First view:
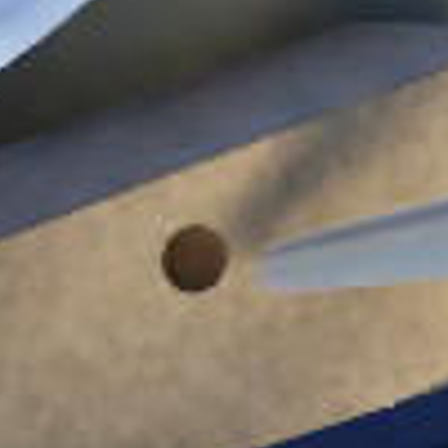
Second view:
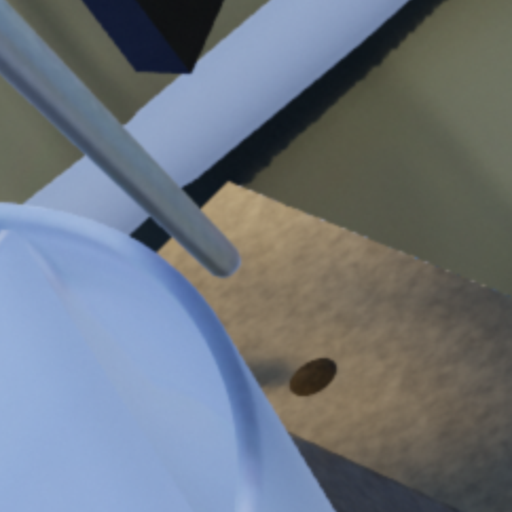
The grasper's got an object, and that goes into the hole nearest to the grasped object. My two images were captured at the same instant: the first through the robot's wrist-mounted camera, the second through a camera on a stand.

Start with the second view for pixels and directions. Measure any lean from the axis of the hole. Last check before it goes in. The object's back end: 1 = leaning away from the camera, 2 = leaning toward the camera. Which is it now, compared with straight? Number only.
2
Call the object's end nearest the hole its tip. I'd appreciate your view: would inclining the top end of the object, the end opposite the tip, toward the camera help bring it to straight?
No
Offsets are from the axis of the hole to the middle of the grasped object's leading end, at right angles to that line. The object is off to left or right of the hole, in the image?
Left
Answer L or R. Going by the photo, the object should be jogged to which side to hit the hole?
R
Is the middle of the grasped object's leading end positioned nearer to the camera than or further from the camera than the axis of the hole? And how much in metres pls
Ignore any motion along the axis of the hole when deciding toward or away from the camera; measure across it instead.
Nearer, 0.0024 m
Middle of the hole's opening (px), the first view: [194, 259]
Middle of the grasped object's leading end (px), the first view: [270, 269]
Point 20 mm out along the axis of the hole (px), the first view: [299, 283]
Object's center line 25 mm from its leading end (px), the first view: [418, 243]
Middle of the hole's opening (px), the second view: [313, 377]
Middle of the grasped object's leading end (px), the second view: [232, 269]
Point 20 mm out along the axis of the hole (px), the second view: [232, 252]
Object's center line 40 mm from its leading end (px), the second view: [15, 50]
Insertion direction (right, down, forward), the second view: [0.47, 0.71, 0.53]
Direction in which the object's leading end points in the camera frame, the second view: [0.59, 0.59, 0.54]
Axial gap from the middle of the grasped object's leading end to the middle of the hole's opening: 0.0198 m
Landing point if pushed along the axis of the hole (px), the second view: [311, 392]
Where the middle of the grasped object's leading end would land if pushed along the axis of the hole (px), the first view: [168, 246]
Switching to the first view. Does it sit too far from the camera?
No.
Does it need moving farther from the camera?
Yes.
